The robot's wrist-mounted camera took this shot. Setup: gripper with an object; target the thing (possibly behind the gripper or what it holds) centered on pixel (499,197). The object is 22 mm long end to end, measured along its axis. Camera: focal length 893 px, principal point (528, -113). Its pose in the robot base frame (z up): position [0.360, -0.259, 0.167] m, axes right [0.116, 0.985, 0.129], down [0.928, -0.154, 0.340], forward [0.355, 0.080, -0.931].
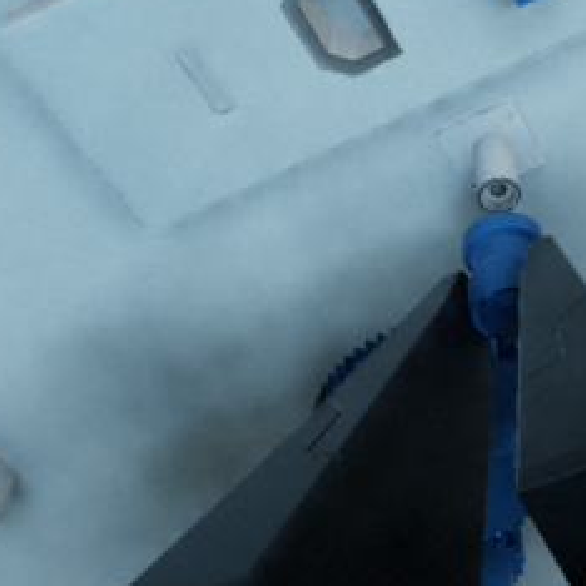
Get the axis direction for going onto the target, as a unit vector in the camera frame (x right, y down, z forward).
[-0.13, -0.34, 0.93]
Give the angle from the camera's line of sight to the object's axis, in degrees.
50°
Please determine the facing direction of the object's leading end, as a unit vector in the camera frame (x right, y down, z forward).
[-0.12, -0.46, 0.88]
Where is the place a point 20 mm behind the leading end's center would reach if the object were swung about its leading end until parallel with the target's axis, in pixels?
(514, 328)
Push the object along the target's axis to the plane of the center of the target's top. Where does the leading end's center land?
(495, 195)
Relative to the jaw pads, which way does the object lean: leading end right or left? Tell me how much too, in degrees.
0°
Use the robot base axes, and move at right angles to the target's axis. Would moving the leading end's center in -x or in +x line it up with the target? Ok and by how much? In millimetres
+x, 0.5 mm
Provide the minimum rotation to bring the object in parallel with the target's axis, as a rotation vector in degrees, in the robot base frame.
[-1, -8, 0]
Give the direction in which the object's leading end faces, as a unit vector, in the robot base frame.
[-0.13, 0.02, -0.99]
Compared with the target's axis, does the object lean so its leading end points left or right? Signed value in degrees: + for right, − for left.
1
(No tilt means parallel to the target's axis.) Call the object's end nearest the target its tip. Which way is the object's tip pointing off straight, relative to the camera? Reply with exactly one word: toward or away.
toward
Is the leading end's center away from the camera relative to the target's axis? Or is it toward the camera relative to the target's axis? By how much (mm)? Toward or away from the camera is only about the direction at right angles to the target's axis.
Toward, 0.5 mm
